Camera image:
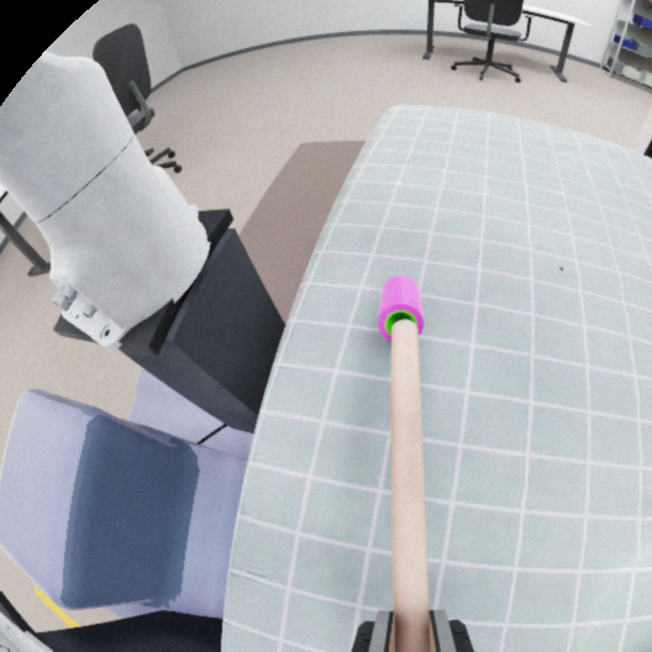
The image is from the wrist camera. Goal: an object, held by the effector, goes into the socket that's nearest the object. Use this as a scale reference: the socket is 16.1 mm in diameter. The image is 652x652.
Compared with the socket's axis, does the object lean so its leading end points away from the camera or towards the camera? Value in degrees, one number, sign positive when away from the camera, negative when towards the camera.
-20

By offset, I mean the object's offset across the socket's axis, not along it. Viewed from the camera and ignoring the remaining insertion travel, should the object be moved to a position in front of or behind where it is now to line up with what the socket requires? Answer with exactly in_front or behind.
behind

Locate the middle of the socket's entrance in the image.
(400, 324)

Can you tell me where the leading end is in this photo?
(404, 325)

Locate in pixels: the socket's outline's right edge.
(414, 324)

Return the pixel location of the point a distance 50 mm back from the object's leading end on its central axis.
(406, 400)

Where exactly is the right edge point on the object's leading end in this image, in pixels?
(415, 325)

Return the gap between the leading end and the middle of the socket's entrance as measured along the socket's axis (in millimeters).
4.1 mm

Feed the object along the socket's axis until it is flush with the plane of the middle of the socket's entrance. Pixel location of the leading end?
(404, 321)

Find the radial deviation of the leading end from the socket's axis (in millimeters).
2.8 mm
